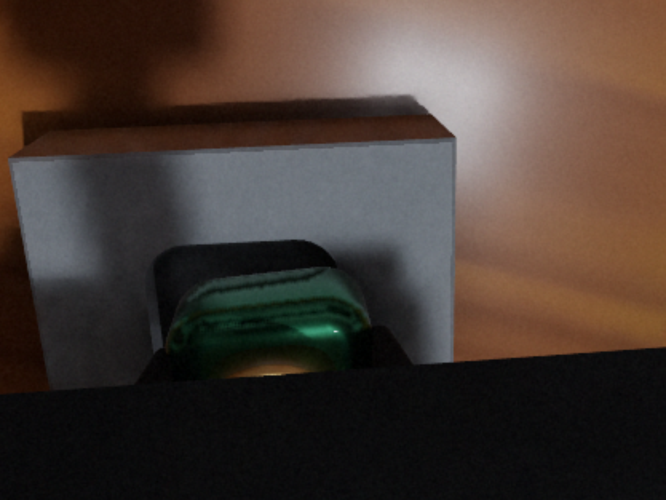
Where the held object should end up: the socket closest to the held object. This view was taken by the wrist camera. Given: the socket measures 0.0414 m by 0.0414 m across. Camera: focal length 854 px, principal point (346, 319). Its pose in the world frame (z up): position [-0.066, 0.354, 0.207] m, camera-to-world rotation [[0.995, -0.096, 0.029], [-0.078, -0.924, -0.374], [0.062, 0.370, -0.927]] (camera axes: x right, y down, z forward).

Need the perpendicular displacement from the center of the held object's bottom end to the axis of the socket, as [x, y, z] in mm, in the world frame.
[-6.2, 5.0, 0.0]
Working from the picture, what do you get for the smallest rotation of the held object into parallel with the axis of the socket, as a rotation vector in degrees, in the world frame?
[0, 0, 0]
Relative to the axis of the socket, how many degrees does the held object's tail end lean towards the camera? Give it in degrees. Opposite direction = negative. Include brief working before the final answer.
If it were straight, the held object would be seen about 24° from end-on
It's seen about 24° from end-on
Its tail end leans 24 - 24 = 0°
So: 0
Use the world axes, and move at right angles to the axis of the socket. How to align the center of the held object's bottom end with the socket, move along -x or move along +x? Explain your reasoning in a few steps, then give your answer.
Move right ≈ -7.0 mm, along [0.98, -0.18, 0.00]
Move farther from the camera ≈ -3.8 mm, along [-0.18, -0.98, 0.00]
x: -7.0 × 0.98 + -3.8 × -0.18 = -6.2 mm
So: -x
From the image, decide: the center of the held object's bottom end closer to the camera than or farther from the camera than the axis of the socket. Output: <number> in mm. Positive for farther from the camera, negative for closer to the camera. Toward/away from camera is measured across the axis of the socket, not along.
+3.8
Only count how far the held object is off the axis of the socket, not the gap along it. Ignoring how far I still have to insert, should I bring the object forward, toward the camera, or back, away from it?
I should bring it forward.
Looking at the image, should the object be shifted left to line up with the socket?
Yes
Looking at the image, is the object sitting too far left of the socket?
No
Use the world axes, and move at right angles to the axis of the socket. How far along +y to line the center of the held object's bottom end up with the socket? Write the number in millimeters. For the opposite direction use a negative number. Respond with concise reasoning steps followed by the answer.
Move right ≈ -7.0 mm, along [0.98, -0.18, 0.00]
Move farther from the camera ≈ -3.8 mm, along [-0.18, -0.98, 0.00]
y: -7.0 × -0.18 + -3.8 × -0.98 = 5.0 mm
So: +5.0
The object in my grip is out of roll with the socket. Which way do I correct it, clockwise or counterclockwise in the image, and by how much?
Clockwise, by 4°.
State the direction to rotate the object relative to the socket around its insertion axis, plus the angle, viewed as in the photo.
clockwise, 4°
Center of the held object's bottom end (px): (277, 355)
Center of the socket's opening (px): (247, 333)
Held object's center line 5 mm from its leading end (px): (277, 365)
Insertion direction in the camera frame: [-0.06, -0.37, 0.93]
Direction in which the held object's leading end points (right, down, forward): [-0.07, -0.37, 0.93]
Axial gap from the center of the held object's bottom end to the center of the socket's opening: 2.3 mm
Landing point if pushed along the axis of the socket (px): (277, 351)
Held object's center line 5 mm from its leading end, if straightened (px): (277, 365)
